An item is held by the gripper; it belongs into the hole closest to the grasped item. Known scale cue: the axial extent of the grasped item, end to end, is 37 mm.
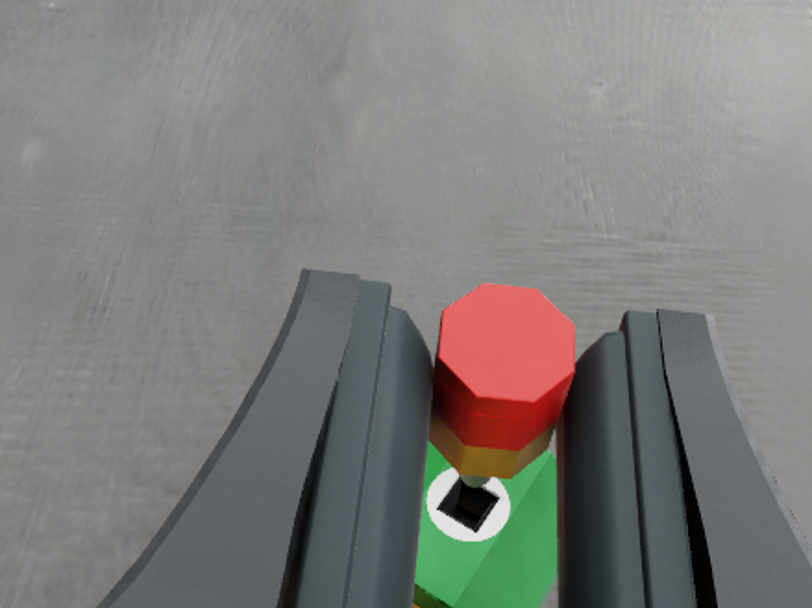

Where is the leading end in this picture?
[474, 476]
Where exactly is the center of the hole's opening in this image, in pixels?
[468, 502]
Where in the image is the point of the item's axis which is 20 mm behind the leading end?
[490, 409]
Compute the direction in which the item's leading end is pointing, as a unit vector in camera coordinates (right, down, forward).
[-0.11, 0.63, 0.77]
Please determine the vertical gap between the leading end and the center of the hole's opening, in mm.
11.9 mm
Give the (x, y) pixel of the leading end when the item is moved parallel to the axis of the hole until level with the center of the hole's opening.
[463, 518]
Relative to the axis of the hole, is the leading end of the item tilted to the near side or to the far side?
Far side
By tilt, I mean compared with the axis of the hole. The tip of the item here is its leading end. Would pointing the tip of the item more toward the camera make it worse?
No
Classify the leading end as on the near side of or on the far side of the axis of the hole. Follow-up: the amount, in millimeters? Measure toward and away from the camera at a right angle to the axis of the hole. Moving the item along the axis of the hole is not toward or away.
Near side, 2.9 mm
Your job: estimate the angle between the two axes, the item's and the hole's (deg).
7°
